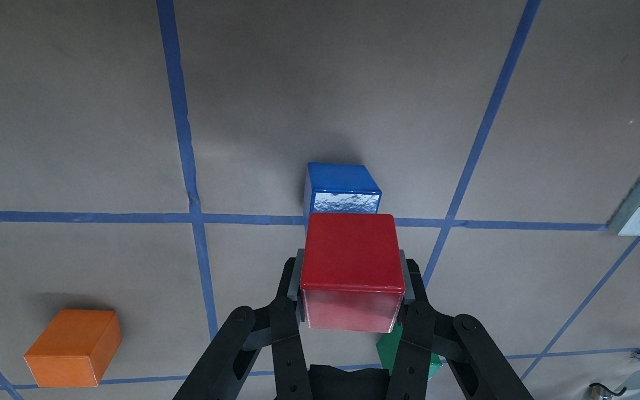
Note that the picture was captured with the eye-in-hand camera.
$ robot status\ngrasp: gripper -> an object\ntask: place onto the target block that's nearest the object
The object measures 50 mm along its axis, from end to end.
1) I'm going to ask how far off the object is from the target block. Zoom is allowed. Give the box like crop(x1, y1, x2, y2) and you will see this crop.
crop(230, 140, 440, 350)
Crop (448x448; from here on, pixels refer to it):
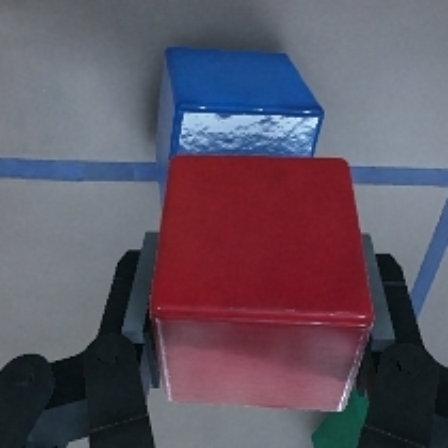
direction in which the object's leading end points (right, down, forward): [0.07, -0.68, 0.73]
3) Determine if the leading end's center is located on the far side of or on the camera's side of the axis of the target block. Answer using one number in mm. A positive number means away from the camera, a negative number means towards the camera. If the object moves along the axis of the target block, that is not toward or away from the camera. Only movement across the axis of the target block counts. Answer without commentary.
-2
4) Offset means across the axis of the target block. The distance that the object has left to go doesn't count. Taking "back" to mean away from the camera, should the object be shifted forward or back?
back
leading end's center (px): x=255, y=208
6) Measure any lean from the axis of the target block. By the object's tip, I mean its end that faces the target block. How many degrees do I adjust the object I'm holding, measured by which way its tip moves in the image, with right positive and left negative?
-14°
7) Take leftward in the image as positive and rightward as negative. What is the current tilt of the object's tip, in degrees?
-14°
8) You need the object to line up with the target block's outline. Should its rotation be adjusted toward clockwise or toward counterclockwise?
It should be adjusted toward clockwise.
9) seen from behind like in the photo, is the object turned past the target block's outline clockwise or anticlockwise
anticlockwise
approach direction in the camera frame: [-0.11, -0.50, 0.86]
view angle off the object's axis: 51°
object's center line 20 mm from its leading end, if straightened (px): x=270, y=253
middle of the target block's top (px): x=242, y=172
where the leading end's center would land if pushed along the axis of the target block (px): x=241, y=167
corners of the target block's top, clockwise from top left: x=177, y=104, x=326, y=111, x=297, y=230, x=164, y=228
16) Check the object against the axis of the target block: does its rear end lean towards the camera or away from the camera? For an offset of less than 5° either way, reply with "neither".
away
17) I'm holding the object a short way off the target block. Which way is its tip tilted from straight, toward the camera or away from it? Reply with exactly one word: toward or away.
toward
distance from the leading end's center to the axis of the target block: 2 mm
